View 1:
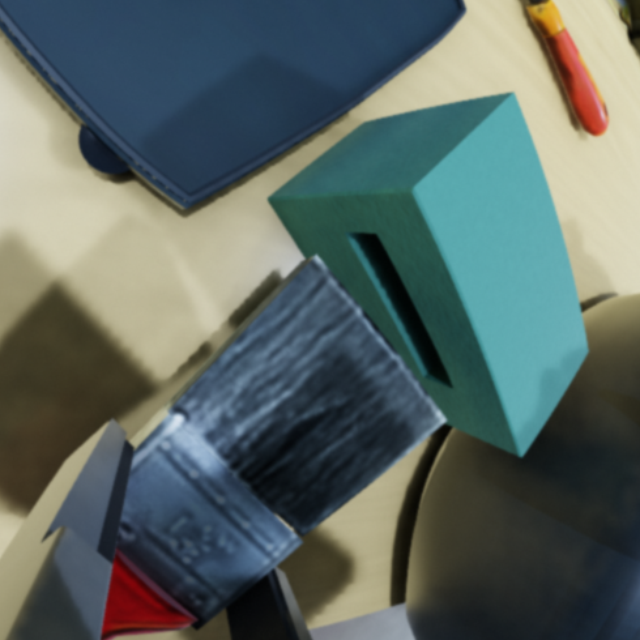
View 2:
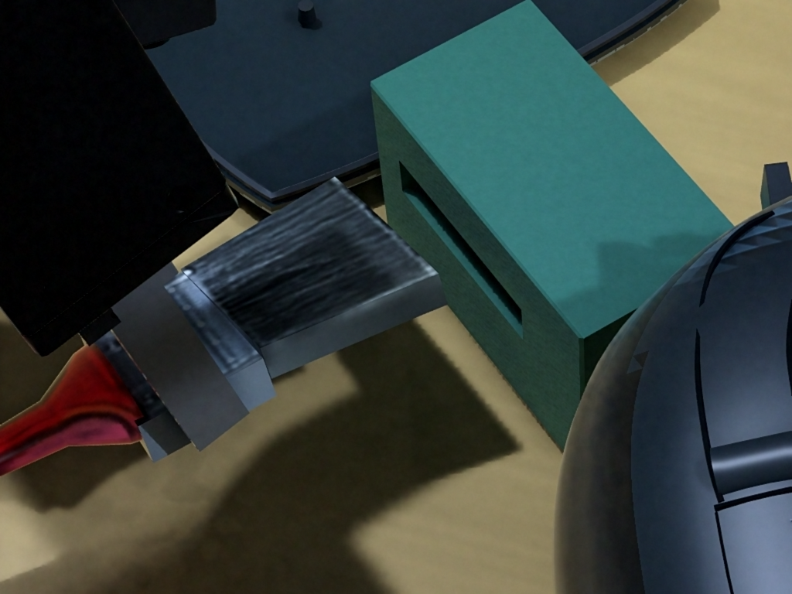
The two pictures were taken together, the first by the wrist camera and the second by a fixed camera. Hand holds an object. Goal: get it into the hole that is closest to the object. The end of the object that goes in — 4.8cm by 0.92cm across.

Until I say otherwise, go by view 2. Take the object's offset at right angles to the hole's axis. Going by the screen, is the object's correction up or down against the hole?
The correction is down on the screen.

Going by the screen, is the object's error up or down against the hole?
The error is up on the screen.

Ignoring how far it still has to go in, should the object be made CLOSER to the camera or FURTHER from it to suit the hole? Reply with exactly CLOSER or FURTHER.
FURTHER

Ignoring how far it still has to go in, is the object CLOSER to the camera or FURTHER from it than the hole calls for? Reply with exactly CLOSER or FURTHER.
CLOSER
